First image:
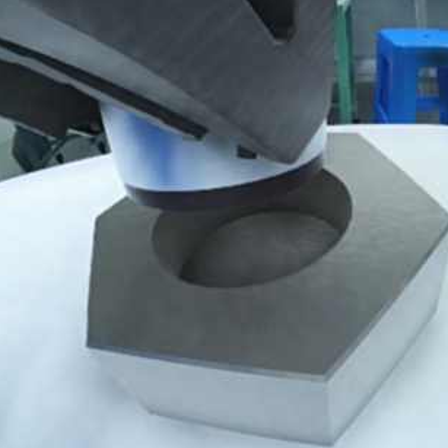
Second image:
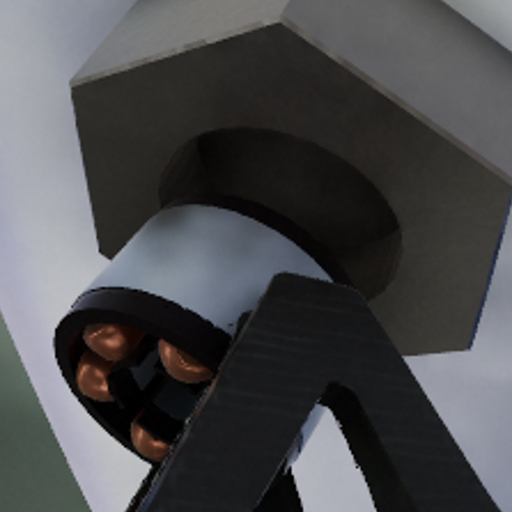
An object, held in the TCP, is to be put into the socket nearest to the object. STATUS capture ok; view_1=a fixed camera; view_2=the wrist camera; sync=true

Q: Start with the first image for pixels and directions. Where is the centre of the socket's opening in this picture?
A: (248, 210)

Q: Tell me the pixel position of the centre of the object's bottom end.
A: (222, 161)

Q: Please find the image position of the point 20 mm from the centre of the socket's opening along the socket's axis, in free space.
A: (221, 113)

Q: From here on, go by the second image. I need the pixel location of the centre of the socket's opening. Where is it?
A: (276, 228)

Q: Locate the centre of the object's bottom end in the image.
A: (251, 290)

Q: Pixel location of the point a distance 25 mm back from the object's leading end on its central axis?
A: (159, 414)

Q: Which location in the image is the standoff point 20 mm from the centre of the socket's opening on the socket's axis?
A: (229, 329)

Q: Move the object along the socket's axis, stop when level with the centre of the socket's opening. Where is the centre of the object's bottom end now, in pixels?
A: (275, 238)

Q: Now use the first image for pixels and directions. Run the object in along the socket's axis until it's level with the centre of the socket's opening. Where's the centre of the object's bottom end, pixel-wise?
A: (237, 210)

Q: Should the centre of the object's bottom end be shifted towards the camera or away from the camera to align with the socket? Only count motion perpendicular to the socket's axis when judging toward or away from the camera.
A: Towards

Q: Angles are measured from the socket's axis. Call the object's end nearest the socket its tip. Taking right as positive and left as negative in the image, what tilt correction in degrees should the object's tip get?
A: 7°

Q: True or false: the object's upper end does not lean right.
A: false

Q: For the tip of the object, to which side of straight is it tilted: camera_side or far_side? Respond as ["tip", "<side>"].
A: ["tip", "camera_side"]

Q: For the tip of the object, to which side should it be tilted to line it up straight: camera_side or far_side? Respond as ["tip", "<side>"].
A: ["tip", "far_side"]

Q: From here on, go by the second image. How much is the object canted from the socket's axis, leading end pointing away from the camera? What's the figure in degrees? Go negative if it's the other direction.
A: 1
